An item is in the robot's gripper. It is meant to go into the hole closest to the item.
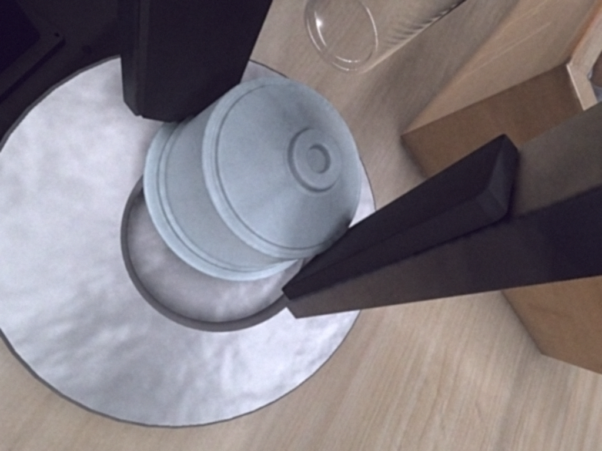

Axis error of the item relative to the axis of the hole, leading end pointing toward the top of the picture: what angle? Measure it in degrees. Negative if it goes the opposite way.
-1

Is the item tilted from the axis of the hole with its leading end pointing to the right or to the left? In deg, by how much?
Left, 7°

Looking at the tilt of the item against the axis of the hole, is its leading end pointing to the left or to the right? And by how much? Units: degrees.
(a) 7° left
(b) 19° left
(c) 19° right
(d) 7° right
a

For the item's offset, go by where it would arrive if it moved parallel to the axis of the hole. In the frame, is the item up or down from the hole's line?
It's up from the line in the frame.
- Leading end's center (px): (248, 189)
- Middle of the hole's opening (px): (235, 234)
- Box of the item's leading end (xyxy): [143, 97, 321, 280]
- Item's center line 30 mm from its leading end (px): (301, 166)
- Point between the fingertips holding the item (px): (251, 187)

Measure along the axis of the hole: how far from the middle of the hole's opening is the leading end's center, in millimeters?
Can't tell exactly when looking along the axis: about 0 to 10 mm. A side view would help.
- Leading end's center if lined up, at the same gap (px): (238, 234)
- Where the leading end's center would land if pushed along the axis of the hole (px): (245, 191)
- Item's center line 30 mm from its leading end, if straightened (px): (285, 166)
